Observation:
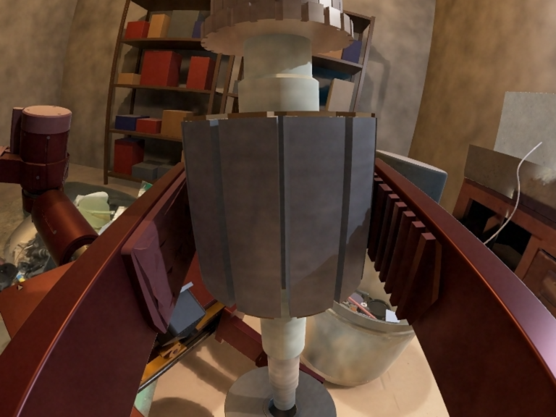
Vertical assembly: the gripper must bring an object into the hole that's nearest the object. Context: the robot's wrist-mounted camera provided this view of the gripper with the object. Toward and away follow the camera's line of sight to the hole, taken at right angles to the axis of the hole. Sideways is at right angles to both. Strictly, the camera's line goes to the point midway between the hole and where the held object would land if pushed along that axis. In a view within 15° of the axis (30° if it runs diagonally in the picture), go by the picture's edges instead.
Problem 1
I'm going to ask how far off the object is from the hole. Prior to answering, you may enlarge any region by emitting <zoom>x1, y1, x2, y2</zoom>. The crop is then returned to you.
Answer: <zoom>240, 317, 340, 417</zoom>
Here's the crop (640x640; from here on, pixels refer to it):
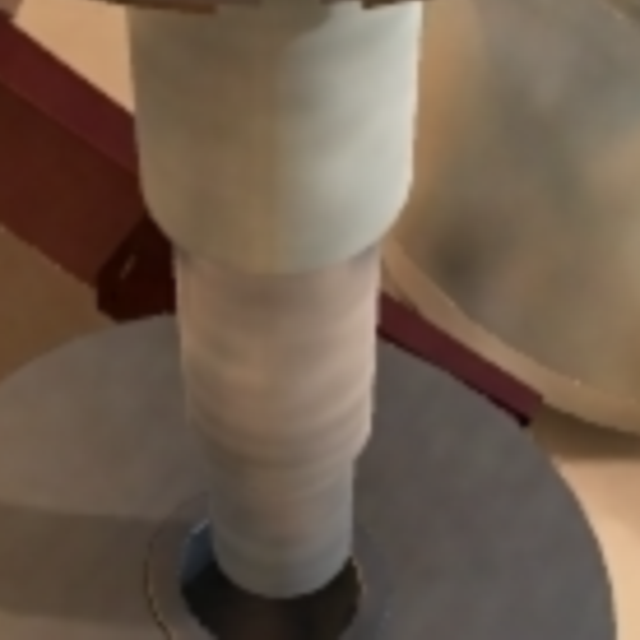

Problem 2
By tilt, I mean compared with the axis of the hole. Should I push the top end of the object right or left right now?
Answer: Right

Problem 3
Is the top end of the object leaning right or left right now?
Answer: Left

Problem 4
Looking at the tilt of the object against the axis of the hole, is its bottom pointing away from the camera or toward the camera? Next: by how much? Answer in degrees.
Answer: away, 5°

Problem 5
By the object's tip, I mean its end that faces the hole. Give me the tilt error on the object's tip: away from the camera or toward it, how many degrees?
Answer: Away from the camera, 5°

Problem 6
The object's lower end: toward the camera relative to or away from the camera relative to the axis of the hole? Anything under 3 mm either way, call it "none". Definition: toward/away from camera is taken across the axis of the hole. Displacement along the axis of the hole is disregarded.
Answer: none

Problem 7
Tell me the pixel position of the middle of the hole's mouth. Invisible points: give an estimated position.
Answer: (270, 580)

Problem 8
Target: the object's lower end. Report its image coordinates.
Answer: (281, 546)

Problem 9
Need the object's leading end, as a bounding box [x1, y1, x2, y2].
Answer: [213, 493, 349, 602]

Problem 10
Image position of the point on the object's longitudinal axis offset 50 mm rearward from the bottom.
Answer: (274, 112)

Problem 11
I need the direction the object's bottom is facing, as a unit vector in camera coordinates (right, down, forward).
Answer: [0.02, 0.94, 0.35]

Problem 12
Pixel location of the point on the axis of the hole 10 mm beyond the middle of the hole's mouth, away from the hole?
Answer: (298, 520)

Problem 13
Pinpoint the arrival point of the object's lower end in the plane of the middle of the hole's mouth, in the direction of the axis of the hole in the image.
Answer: (266, 580)
